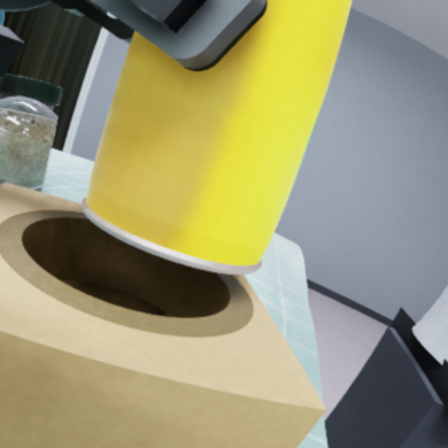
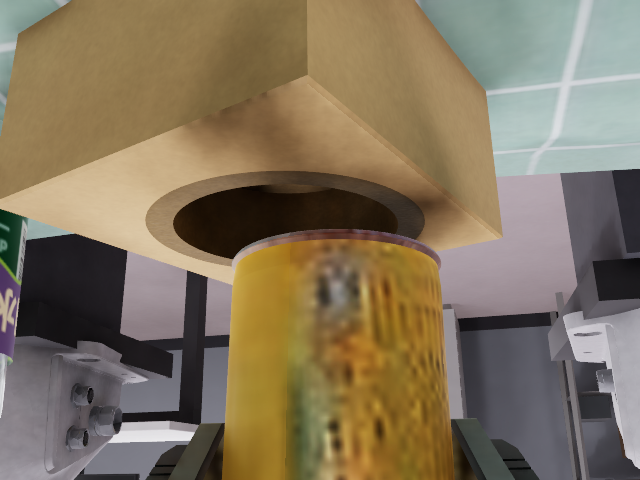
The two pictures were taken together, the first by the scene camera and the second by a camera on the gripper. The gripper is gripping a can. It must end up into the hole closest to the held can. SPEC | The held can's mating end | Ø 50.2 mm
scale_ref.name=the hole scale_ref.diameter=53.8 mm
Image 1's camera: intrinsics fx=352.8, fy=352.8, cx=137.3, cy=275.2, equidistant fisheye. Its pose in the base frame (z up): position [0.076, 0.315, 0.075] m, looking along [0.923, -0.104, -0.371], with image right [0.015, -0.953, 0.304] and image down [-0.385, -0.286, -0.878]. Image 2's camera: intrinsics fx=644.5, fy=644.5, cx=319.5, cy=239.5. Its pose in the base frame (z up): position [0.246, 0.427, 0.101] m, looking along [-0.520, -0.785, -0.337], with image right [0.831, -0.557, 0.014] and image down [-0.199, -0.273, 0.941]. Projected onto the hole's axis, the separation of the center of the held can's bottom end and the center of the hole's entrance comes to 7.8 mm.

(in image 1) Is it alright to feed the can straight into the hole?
No. Move the can 8.3 mm left and 9.2 mm closer to the camera. Then slide it straight in.
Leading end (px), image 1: (172, 230)
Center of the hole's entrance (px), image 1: (129, 257)
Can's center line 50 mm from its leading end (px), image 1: (233, 53)
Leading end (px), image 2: (336, 264)
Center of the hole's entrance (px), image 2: (286, 230)
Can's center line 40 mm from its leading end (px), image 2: (337, 436)
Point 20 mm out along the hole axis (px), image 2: (286, 311)
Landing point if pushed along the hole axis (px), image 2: (335, 234)
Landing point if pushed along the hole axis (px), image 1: (163, 257)
